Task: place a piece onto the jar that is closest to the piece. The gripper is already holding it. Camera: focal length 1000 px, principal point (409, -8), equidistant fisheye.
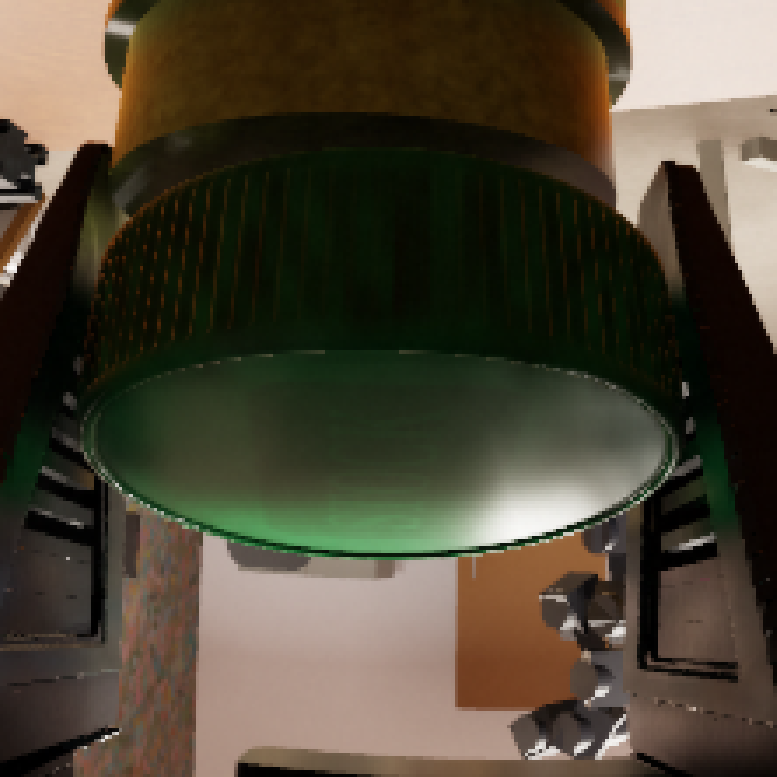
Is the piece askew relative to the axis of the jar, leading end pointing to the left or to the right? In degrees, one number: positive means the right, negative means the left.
0

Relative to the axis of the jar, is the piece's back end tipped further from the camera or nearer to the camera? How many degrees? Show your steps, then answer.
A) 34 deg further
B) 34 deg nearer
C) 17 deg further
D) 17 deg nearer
If it were straight, the piece would be seen about 78° from end-on
It's seen about 61° from end-on
Its back end leans 78 - 61 = 17° nearer to the camera, so its leading end points further from the camera
So: D

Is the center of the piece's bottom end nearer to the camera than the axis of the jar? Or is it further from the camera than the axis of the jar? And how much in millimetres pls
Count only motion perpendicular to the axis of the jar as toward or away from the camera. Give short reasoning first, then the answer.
Leading end at (382, 323), jar at (363, 215)
Gap along the axis ≈ 12.0 mm
Pushed straight on, it lands at (384, 228)
Its miss has a component of 11.5 px further from the camera
Scale that way ≈ 2.47 px/mm
Offset = 11.5 / 2.47 = 4.7 mm
So: 4.7 mm further
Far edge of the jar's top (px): (363, 278)
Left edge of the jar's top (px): (112, 202)
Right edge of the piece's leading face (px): (659, 323)
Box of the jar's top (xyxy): [107, 114, 620, 277]
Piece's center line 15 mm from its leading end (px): (380, 439)
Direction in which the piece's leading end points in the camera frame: [0.00, -0.67, 0.75]
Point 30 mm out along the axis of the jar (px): (355, 471)
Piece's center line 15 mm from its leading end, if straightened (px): (379, 448)
